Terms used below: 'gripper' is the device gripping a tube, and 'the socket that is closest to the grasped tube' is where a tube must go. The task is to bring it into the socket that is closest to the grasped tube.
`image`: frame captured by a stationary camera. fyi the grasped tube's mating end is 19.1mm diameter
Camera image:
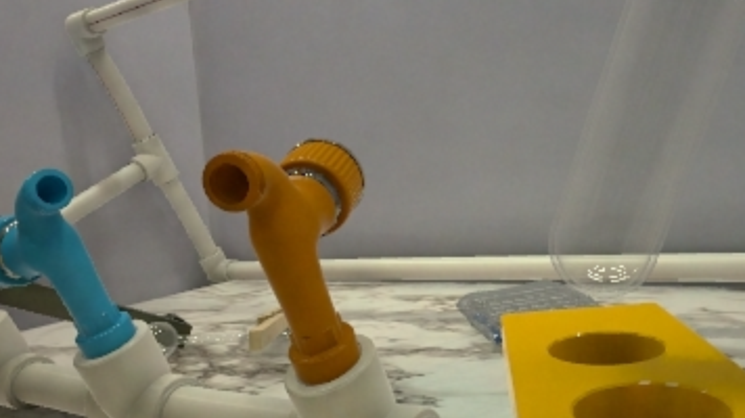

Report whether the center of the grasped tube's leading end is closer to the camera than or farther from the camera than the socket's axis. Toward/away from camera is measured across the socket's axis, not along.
Closer
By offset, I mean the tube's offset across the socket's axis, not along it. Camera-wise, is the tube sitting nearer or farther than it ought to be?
nearer
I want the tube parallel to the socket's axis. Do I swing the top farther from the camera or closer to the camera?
Farther
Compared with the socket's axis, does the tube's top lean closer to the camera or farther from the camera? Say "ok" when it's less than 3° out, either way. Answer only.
Closer
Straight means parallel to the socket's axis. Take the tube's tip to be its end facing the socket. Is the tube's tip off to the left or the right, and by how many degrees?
The left, 23.0°
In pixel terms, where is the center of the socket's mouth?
(605, 347)
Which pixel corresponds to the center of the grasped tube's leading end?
(585, 290)
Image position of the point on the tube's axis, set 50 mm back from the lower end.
(679, 27)
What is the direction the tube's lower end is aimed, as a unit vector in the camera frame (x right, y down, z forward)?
[-0.26, 0.93, 0.26]
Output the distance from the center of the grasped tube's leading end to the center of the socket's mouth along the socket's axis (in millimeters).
12.3 mm
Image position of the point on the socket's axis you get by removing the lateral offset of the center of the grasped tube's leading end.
(599, 284)
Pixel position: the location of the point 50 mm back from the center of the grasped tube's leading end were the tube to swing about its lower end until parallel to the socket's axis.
(560, 25)
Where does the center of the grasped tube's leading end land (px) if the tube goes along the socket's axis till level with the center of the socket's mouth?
(591, 356)
